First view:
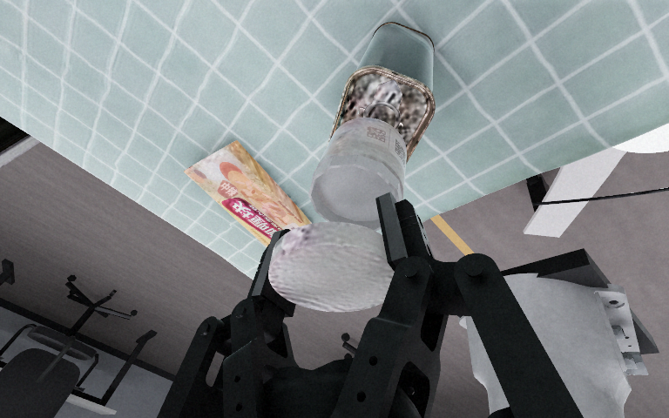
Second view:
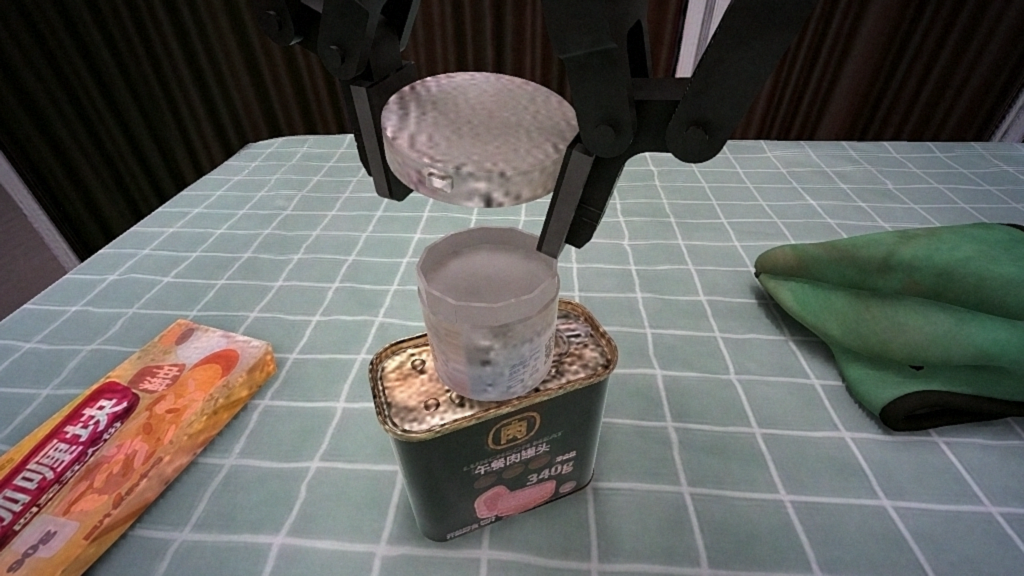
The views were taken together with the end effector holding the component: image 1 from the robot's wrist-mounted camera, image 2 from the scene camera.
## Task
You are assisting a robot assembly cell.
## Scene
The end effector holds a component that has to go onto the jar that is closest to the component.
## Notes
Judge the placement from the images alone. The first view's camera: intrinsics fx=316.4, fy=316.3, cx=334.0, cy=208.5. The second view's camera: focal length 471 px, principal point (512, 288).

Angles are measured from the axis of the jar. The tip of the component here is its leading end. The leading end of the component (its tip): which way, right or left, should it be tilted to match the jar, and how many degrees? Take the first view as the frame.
Right, 11°

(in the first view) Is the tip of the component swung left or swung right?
It's swung left.

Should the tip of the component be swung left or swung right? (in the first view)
It should be swung right.
